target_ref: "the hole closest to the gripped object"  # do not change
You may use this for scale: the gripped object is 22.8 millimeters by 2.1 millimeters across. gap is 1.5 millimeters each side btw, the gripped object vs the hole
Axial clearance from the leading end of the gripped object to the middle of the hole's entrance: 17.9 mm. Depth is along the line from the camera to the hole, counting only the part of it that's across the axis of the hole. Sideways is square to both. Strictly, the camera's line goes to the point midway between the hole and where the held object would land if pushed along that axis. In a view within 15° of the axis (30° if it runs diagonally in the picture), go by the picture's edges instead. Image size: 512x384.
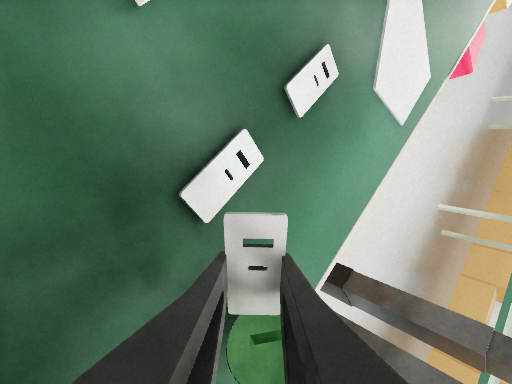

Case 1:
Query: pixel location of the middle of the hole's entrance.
(275, 335)
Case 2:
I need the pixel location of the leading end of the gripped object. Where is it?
(254, 312)
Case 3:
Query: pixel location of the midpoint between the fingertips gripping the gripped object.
(254, 263)
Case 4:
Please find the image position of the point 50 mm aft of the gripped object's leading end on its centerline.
(255, 215)
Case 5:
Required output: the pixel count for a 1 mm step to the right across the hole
2.2
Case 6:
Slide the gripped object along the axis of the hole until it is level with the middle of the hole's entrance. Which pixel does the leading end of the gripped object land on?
(266, 337)
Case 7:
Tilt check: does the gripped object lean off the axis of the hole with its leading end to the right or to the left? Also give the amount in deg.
left, 18.3°
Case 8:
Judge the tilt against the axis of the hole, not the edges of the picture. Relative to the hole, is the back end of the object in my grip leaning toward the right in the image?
Yes
